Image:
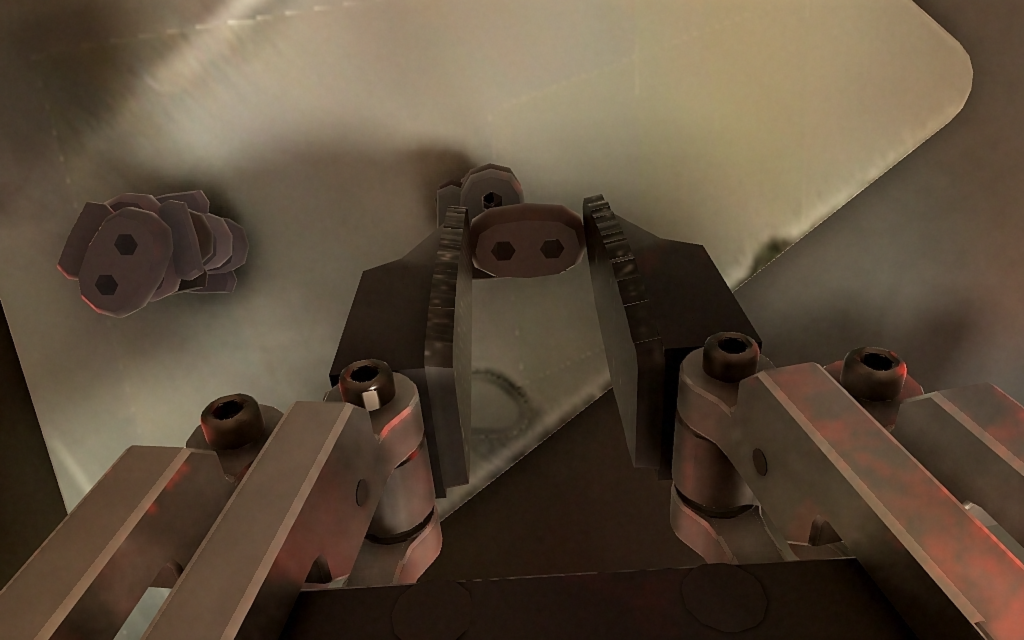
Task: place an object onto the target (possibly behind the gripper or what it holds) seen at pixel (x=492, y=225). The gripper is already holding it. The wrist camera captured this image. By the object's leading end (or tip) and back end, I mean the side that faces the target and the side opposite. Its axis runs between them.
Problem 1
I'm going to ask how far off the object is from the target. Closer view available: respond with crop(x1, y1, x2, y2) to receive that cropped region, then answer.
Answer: crop(400, 100, 620, 320)
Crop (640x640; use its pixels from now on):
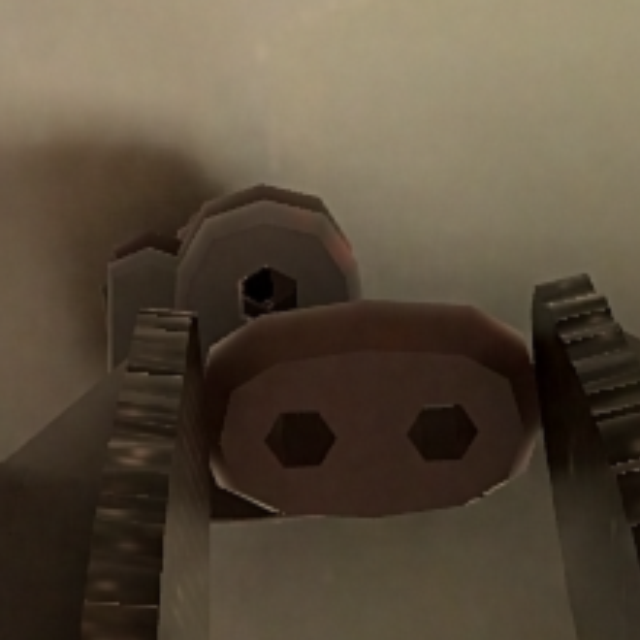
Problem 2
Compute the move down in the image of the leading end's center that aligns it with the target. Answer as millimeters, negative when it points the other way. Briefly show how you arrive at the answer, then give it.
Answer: Leading end at (367, 384), target at (270, 364)
Gap along the axis ≈ 6.0 mm
Pushed straight on, it lands at (365, 378)
Its miss has a component of 13.7 px down in the image
Scale that way ≈ 14.61 px/mm
Offset = 13.7 / 14.61 = 0.9 mm
Answer: -0.9
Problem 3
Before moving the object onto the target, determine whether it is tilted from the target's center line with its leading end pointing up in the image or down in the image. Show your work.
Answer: Leading end at (367, 384)
10 mm back along its center line: (373, 457)
If it were straight, that would be at (370, 394)
The difference has a component of 64.0 px down in the image
At about 16.22 px/mm, that's 64.0 / 16.22 = 3.9 mm
Its back end leans asin(3.9 / 10) = 23° that way, so its leading end points up in the image
Answer: up
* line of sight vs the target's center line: 4 deg
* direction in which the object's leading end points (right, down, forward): [-0.02, -0.56, 0.83]
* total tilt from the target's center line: 23 deg
